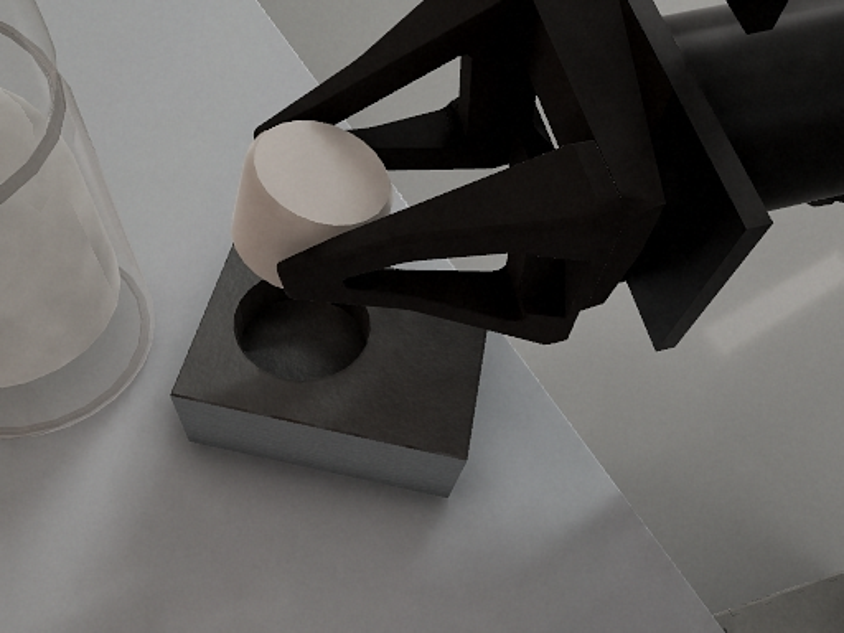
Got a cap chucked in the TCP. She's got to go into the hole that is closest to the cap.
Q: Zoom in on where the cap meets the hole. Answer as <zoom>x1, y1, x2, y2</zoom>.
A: <zoom>120, 100, 460, 440</zoom>
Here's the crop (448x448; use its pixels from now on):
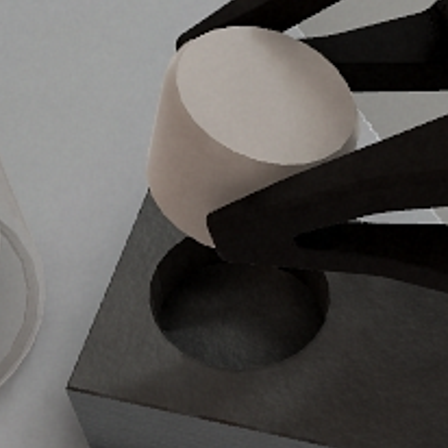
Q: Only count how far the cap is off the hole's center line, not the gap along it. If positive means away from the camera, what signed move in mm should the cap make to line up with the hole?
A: -5 mm
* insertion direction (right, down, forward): [-0.12, 0.52, 0.85]
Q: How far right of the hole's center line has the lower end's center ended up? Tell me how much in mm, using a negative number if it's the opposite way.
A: 0
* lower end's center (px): (237, 181)
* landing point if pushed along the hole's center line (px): (241, 277)
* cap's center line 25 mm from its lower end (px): (266, 107)
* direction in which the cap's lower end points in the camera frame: [-0.35, 0.47, 0.81]
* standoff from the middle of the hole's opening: 38 mm
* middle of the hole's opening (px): (240, 293)
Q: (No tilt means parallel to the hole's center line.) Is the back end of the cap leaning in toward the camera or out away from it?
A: toward
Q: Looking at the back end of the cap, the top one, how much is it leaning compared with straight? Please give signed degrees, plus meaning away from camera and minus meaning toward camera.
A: -3°
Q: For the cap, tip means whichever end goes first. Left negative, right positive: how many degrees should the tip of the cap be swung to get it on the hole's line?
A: 13°
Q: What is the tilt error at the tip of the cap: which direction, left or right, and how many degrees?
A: Left, 13°
